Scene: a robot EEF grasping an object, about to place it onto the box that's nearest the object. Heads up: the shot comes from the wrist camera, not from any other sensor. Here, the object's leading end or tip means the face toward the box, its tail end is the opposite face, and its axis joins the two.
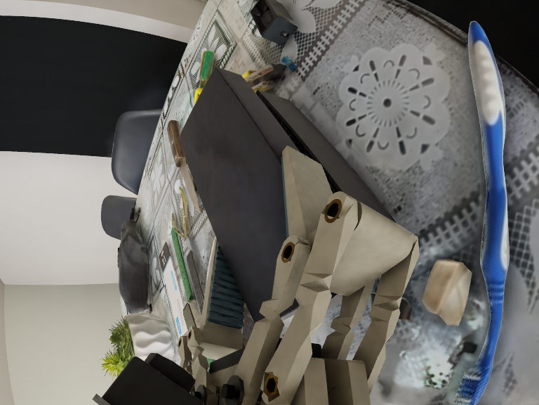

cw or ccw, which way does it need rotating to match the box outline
ccw
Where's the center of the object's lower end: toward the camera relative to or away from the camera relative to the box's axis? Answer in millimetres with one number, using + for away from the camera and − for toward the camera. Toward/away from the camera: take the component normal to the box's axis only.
4.6
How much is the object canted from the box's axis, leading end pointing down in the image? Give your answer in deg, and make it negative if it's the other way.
-1
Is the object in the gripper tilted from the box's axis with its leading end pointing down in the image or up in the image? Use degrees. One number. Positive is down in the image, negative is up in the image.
-1
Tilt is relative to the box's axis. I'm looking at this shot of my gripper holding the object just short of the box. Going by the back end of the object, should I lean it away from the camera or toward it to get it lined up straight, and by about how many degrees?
Away from the camera, 6°
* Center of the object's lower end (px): [261, 182]
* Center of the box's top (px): [280, 185]
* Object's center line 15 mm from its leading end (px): [241, 181]
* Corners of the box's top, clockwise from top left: [257, 87], [388, 251], [309, 317], [225, 152]
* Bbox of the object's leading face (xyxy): [201, 73, 374, 320]
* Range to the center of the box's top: 16.7 cm
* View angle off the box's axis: 50°
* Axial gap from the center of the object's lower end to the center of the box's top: 11.6 mm
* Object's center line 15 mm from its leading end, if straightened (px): [239, 180]
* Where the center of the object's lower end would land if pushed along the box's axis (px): [276, 184]
